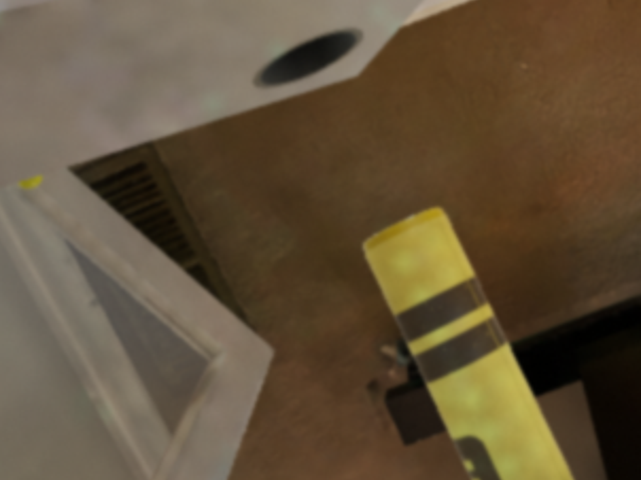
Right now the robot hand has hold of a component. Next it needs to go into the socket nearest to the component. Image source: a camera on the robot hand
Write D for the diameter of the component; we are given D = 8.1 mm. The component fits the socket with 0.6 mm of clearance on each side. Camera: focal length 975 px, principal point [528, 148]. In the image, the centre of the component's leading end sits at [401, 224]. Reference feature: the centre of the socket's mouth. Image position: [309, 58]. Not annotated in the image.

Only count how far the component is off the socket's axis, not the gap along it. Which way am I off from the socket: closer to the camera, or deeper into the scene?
Deeper into the scene.
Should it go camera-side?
Yes.
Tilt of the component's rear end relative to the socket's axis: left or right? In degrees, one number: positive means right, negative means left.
-1
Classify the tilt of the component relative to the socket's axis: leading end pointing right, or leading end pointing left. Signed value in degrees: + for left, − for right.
-1
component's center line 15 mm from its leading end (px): [472, 374]
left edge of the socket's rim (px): [261, 81]
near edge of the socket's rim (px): [301, 44]
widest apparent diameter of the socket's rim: 105 px
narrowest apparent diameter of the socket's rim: 30 px
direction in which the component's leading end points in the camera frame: [-0.44, -0.89, 0.10]
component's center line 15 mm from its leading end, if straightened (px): [476, 372]
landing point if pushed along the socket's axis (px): [320, 67]
